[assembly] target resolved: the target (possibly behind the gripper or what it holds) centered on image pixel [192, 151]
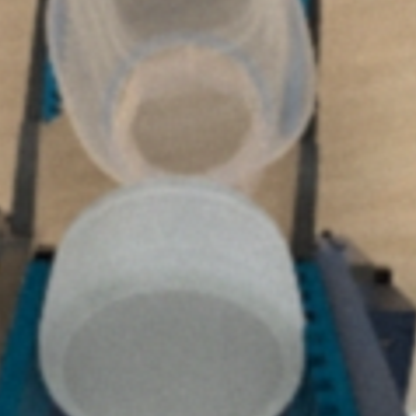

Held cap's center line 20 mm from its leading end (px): (172, 365)
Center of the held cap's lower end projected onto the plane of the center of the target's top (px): (172, 192)
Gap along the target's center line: 25.9 mm
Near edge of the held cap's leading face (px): (167, 171)

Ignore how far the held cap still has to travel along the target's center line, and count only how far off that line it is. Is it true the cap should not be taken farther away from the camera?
Yes

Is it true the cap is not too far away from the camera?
No
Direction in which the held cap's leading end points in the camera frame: [0.03, -0.33, 0.94]
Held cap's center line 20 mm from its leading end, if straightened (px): (173, 352)

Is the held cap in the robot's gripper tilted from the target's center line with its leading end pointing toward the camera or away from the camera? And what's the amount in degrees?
Toward, 6°

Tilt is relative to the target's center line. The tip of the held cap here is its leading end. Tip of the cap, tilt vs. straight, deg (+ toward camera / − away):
6°
